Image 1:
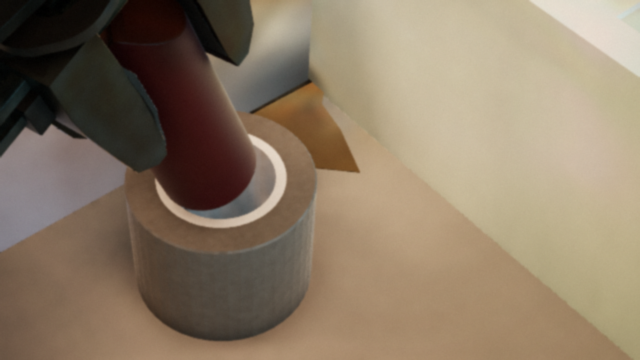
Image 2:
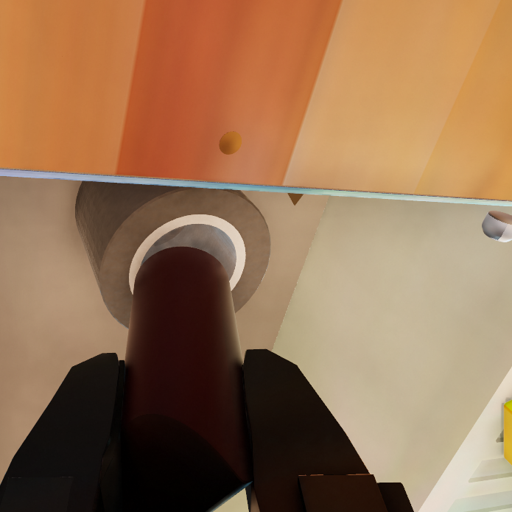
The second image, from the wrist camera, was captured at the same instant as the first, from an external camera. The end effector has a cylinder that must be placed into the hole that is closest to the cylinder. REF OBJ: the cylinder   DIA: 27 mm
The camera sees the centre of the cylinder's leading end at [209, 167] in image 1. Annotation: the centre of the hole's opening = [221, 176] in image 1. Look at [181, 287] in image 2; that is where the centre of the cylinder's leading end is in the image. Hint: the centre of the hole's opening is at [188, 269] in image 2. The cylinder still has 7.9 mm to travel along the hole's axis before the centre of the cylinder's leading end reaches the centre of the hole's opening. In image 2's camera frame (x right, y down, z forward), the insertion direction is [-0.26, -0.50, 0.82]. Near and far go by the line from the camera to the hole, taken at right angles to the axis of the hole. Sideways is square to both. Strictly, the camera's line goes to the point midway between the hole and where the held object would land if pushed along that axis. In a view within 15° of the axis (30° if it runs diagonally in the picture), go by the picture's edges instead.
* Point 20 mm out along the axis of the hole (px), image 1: [219, 127]
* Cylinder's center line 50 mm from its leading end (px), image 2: [184, 414]
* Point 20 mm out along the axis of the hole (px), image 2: [213, 309]
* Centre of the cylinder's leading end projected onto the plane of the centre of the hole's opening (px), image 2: [173, 272]
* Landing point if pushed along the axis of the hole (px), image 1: [210, 187]
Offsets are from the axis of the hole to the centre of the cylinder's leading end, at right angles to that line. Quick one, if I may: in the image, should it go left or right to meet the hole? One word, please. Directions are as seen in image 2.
right
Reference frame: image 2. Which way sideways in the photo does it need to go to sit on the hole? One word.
right
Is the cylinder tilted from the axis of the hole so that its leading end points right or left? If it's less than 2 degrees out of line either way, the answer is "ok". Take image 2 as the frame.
Right
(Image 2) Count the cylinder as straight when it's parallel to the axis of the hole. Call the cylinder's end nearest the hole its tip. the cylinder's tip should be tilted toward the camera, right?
yes
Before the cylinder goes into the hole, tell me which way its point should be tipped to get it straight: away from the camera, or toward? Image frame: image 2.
Toward
